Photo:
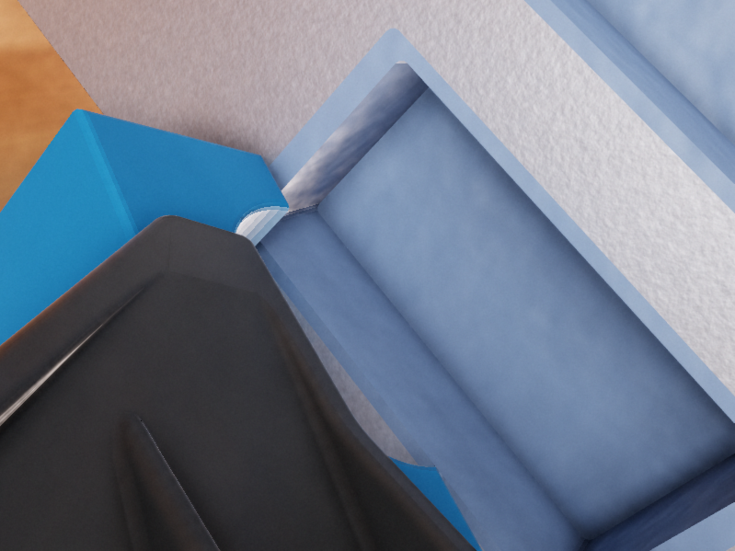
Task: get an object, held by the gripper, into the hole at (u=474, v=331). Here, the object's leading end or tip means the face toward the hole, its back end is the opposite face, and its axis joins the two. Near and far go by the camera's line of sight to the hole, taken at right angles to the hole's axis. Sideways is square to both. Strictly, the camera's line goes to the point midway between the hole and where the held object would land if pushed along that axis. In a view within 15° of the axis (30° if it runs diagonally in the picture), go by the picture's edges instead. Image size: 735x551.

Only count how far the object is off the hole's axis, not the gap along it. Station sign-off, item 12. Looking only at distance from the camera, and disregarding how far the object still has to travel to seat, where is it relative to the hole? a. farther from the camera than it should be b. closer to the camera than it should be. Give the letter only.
a
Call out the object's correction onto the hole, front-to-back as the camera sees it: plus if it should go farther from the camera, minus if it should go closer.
-22.3 mm
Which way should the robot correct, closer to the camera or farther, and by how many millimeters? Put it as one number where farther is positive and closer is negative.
-22.3 mm
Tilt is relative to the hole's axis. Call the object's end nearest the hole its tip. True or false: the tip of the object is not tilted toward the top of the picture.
True
